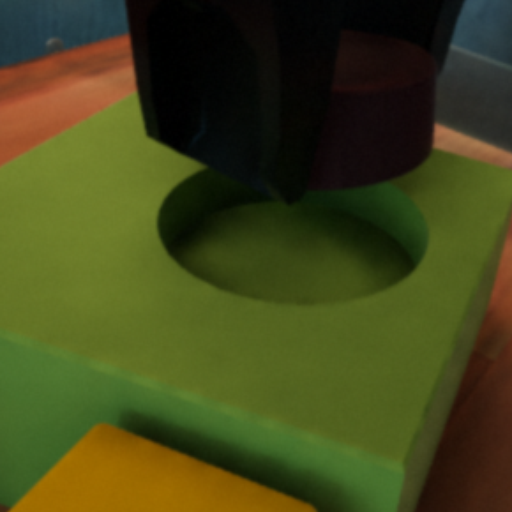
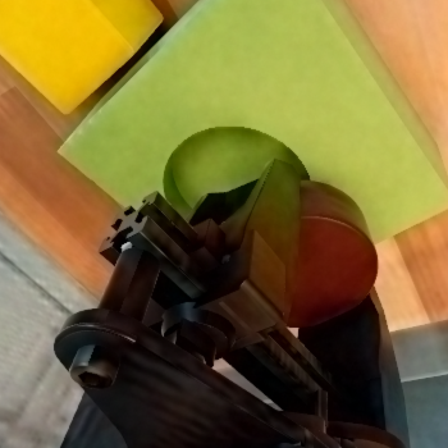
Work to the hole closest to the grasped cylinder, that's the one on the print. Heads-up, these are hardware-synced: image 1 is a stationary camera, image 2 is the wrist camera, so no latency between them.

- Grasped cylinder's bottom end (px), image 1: (320, 144)
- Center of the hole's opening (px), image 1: (298, 219)
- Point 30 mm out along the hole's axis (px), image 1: (315, 41)
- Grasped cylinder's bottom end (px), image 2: (296, 239)
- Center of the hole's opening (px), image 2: (237, 195)
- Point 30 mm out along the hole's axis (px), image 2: (219, 271)
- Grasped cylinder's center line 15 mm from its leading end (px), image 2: (301, 274)
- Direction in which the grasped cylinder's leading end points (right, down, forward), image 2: [-0.05, -0.65, 0.76]
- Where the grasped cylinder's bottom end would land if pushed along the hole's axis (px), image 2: (296, 233)
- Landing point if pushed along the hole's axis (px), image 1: (319, 158)
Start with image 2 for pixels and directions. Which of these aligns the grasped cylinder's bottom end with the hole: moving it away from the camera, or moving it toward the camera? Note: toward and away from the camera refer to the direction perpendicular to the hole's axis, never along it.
Toward
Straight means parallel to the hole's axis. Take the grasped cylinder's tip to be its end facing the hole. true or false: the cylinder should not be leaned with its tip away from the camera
true
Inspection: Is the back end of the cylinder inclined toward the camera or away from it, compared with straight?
The back end is inclined 4° toward the camera.
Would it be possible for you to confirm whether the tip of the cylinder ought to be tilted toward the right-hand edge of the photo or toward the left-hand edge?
It ought to be tilted toward the right-hand edge.
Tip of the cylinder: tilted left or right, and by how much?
Left by 8°
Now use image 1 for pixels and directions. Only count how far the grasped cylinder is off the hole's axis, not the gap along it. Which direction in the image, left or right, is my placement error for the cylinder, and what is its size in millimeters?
Right, 2.4 mm
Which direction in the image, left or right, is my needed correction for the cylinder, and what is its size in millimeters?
Left, 2.4 mm
